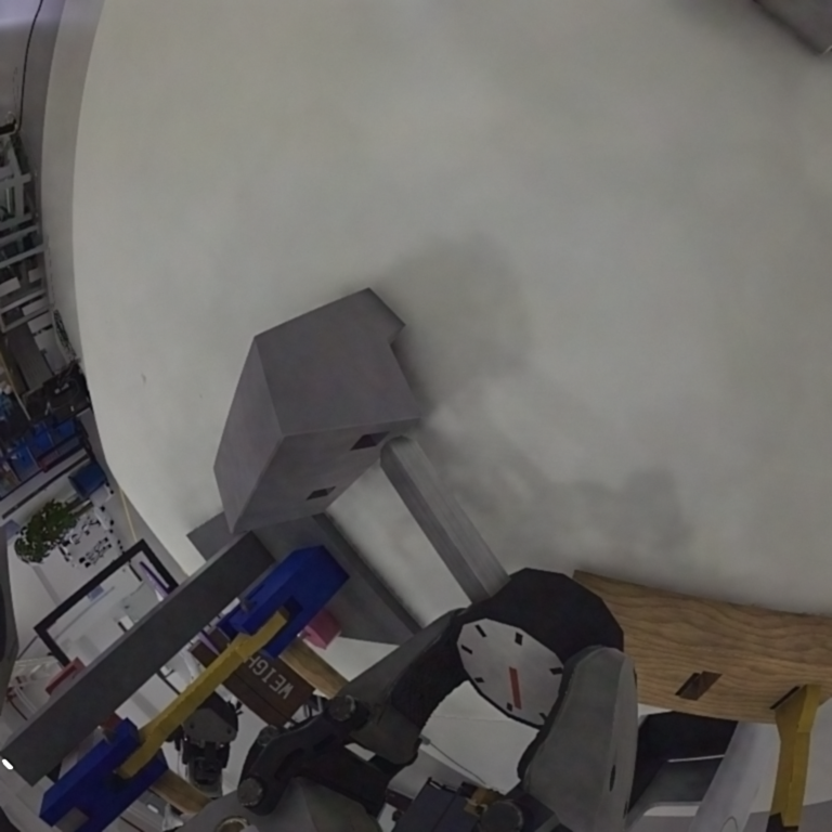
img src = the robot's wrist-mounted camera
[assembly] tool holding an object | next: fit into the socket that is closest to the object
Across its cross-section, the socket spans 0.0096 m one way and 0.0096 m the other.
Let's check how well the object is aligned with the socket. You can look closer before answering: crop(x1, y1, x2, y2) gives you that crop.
crop(320, 350, 500, 530)
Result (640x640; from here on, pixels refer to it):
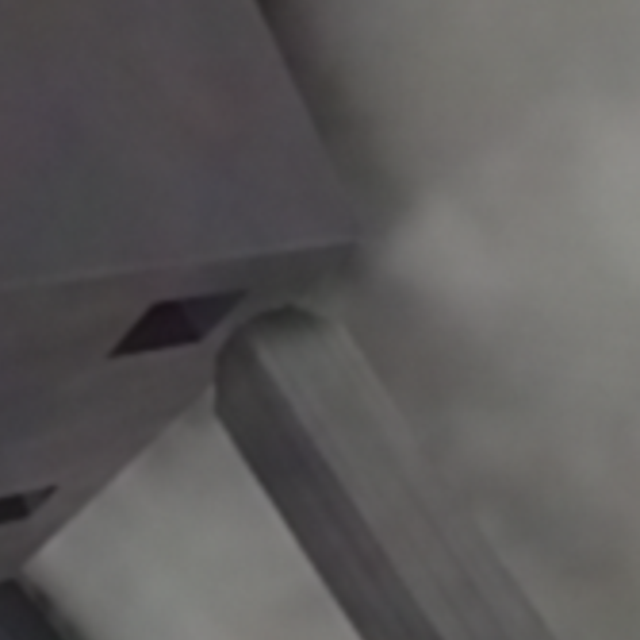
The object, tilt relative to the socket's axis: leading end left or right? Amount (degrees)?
Left, 10 degrees
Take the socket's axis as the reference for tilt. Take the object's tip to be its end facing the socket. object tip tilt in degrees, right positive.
-10
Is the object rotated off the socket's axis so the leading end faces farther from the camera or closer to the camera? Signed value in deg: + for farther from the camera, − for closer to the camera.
-2
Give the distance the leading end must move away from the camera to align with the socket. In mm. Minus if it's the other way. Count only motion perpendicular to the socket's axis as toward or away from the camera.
1.0
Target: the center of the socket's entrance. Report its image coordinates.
[178, 323]
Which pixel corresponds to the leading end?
[250, 327]
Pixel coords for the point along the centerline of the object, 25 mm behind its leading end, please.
[426, 592]
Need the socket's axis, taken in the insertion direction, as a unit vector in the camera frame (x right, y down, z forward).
[-0.40, -0.86, 0.33]
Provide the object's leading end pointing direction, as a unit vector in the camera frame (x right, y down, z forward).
[-0.55, -0.79, 0.28]
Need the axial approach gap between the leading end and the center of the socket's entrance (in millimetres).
2.9 mm
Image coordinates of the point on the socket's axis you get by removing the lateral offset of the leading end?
[191, 356]
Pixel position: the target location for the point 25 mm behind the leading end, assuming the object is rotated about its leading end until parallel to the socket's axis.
[377, 618]
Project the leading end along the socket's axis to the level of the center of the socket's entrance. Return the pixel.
[236, 294]
